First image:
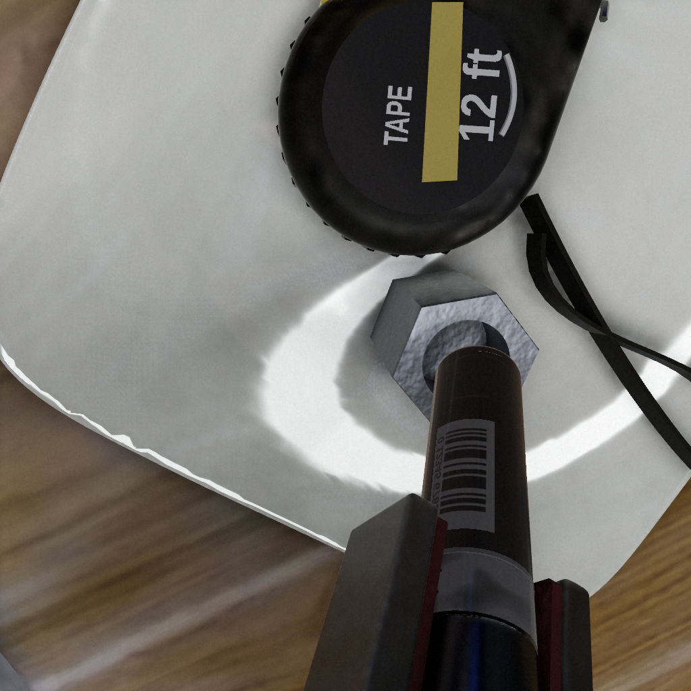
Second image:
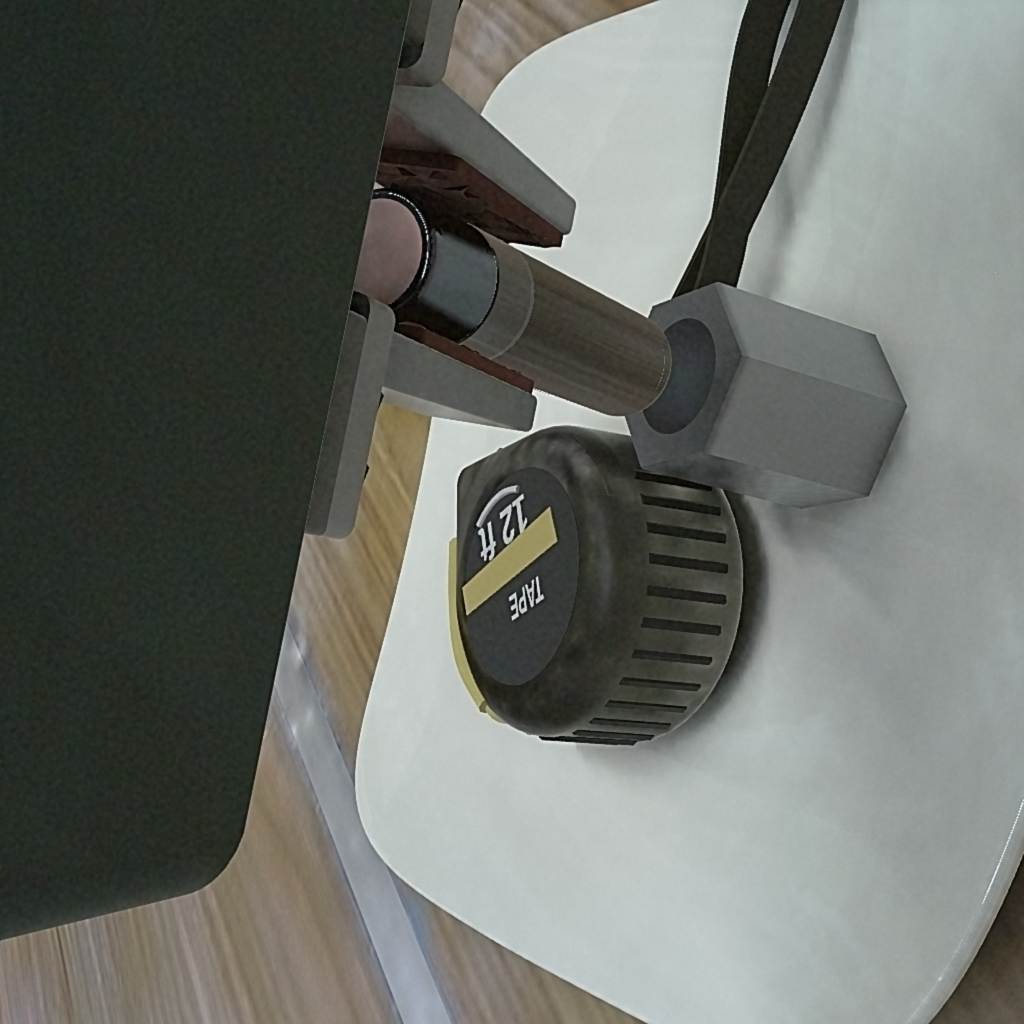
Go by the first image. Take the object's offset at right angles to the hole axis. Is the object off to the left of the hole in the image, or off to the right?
It's off to the left.
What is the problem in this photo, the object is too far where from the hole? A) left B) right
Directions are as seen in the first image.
A
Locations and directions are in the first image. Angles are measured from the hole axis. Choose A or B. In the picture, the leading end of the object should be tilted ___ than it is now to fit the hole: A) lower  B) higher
A
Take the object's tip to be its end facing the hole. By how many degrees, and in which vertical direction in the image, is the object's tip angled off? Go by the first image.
23° up
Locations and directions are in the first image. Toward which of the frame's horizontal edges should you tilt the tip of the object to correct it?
Toward the bottom edge
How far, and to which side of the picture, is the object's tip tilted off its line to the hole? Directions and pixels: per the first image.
15° to the right
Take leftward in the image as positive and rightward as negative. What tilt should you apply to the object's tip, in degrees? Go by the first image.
15°
